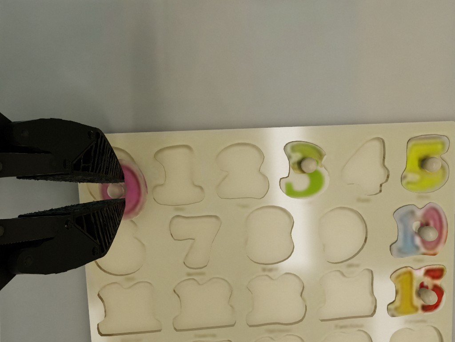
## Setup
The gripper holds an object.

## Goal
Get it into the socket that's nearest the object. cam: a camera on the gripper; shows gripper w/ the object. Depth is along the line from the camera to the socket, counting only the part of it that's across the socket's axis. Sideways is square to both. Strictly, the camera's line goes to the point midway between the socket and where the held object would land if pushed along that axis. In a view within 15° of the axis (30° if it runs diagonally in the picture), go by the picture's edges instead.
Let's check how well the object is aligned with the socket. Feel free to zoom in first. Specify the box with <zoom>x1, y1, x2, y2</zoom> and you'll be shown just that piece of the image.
<zoom>40, 110, 180, 250</zoom>
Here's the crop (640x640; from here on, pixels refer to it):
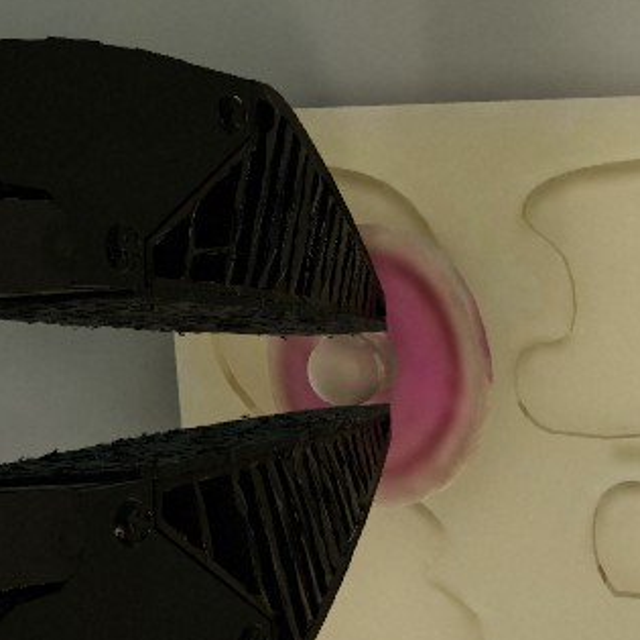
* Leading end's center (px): (380, 364)
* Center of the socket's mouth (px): (329, 305)
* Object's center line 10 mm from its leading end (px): (338, 375)
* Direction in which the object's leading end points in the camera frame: [0.28, -0.10, 0.95]
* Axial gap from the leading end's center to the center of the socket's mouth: 8 mm
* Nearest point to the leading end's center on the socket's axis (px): (312, 310)
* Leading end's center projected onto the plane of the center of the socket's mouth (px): (395, 357)
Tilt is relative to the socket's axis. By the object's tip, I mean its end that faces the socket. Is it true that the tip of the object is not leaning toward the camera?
No
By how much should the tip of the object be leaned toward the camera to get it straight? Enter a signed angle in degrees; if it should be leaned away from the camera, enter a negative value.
-18.1°
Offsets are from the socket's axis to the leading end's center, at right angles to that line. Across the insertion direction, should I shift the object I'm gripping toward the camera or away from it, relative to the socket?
I should shift it away from the camera.
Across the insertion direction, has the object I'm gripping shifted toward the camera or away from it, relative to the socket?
It has shifted toward the camera.
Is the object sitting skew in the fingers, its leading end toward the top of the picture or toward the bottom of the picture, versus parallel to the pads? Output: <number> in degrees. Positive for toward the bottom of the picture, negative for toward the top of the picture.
-7.4
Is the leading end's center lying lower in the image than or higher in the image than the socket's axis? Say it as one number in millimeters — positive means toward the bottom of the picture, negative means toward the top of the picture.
+12
